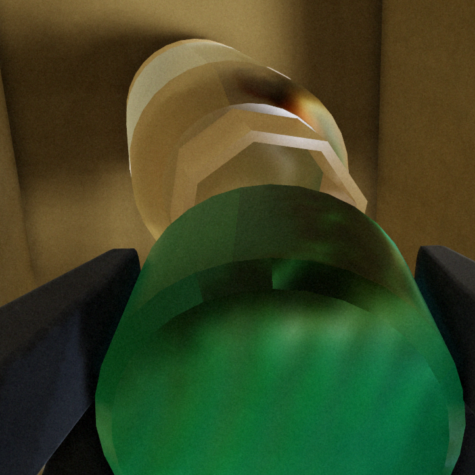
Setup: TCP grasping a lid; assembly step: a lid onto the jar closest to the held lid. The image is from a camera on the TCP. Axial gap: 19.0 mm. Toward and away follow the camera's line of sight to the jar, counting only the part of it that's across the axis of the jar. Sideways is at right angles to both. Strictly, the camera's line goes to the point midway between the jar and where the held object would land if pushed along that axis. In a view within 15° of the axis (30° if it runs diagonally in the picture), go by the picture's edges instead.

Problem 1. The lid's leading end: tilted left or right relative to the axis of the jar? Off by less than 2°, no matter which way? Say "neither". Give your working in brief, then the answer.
Leading end at (275, 317)
20 mm back along its center line: (274, 418)
If it were straight, that would be at (317, 415)
The difference has a component of 40.2 px left
At about 11.41 px/mm, that's 40.2 / 11.41 = 3.5 mm
Its tail end leans asin(3.5 / 20) = 10° that way, so its leading end points right
So: Right

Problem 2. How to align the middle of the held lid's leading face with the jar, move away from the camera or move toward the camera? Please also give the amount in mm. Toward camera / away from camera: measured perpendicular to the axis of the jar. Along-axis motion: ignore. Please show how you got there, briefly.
Leading end at (275, 317), jar at (273, 226)
Gap along the axis ≈ 19.0 mm
Pushed straight on, it lands at (250, 258)
Its miss has a component of 17.5 px away from the camera
Scale that way ≈ 6.79 px/mm
Offset = 17.5 / 6.79 = 2.6 mm
So: Toward, 2.6 mm

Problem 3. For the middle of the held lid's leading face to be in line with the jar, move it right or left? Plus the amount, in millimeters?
Right, 4.8 mm

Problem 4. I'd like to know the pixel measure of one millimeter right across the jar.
7.4
